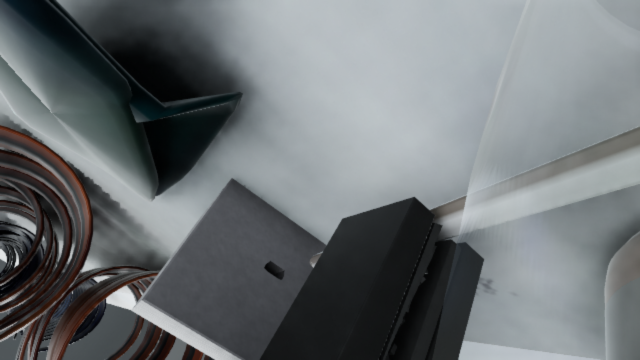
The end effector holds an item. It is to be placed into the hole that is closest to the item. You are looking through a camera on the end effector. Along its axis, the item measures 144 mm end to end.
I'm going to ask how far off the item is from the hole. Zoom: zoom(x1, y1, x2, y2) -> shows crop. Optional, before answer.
zoom(240, 210, 350, 320)
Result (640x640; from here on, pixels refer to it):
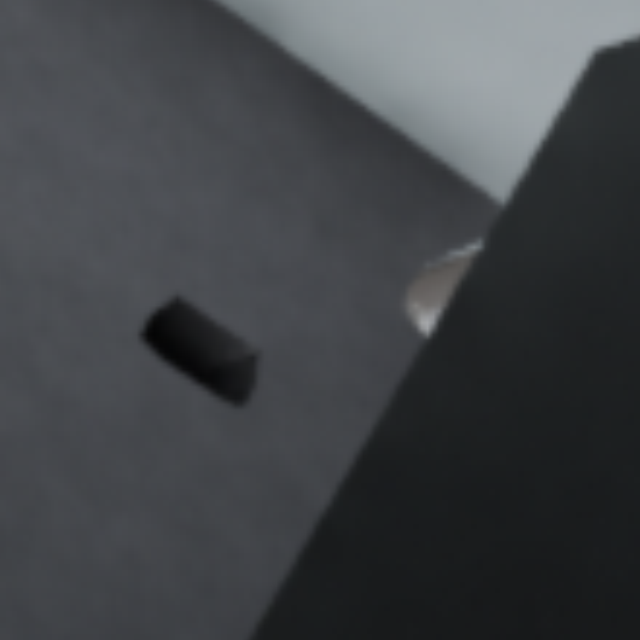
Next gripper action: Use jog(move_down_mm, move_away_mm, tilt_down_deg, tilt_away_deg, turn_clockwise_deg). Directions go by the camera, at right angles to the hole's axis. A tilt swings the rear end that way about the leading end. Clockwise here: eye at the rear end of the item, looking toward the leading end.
jog(-3.4, 0.2, 0, -6, 0)
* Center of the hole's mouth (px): (203, 350)
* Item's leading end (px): (444, 319)
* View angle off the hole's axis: 23.3°
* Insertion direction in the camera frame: [-0.47, 0.34, 0.81]
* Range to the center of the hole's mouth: 16.1 cm
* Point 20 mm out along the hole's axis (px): (321, 303)
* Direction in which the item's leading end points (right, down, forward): [-0.55, 0.36, 0.75]
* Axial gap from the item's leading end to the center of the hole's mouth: 35 mm
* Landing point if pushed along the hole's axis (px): (217, 398)
